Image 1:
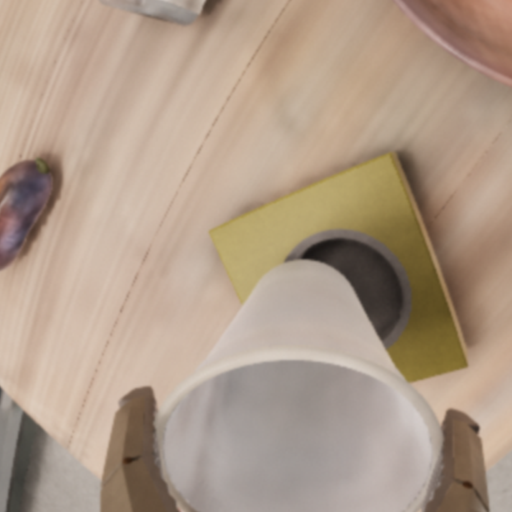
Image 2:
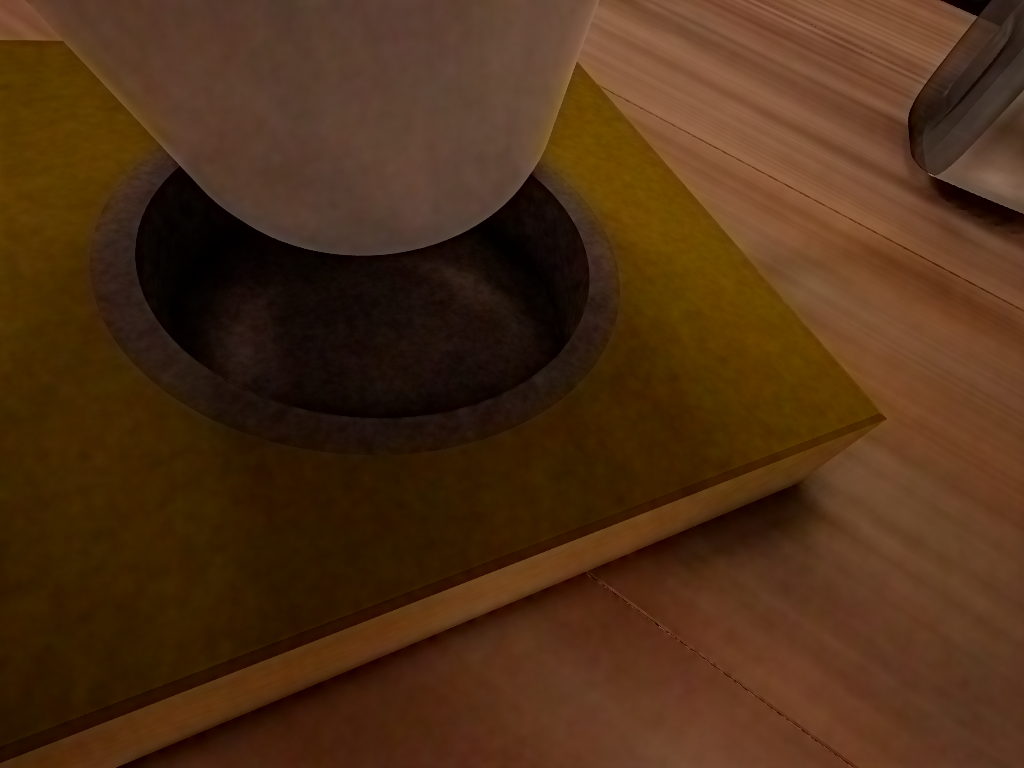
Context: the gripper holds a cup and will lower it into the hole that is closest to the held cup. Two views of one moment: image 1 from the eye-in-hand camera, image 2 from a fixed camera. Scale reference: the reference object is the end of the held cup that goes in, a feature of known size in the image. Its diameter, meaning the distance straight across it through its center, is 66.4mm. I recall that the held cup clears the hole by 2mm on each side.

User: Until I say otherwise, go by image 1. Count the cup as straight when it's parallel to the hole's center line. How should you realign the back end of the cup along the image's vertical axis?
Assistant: Tilt it up
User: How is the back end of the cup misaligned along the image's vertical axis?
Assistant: Tilted down
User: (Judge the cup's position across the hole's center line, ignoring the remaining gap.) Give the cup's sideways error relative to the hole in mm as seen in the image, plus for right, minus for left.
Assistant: -21 mm
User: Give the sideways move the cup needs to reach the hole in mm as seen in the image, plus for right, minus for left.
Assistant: +21 mm
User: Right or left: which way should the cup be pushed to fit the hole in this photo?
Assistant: It should be pushed to the right.
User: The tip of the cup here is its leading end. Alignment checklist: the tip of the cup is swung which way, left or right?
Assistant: left
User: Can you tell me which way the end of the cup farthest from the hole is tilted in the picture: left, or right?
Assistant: Right
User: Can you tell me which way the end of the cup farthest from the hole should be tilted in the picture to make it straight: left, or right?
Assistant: Left
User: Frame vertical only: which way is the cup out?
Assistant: Toward the bottom
